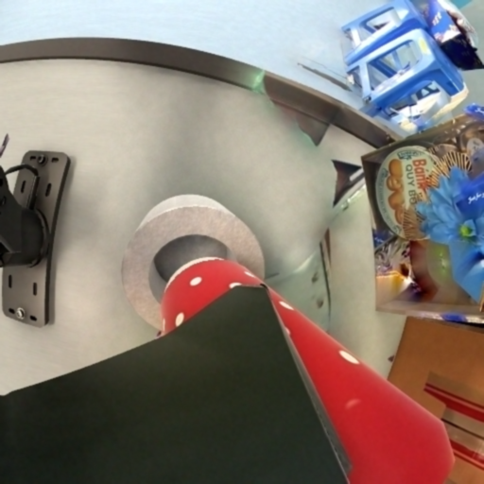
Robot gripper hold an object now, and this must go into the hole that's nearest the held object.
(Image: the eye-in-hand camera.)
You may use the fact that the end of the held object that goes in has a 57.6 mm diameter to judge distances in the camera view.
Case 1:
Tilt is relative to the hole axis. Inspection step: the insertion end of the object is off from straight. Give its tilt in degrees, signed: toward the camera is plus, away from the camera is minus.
-2°

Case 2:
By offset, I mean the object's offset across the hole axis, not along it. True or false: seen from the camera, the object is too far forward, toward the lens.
False

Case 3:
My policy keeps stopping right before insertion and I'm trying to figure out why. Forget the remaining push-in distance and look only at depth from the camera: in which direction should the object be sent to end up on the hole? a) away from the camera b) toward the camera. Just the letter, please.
b

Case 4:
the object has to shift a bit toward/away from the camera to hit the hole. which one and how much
toward, 7.3 mm

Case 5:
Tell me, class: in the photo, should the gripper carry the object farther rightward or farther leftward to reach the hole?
It should carry it farther leftward.

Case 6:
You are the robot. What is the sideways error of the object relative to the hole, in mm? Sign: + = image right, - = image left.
+4.7 mm

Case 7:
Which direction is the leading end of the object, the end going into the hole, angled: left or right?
left

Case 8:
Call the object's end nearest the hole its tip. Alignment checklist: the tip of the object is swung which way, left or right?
left
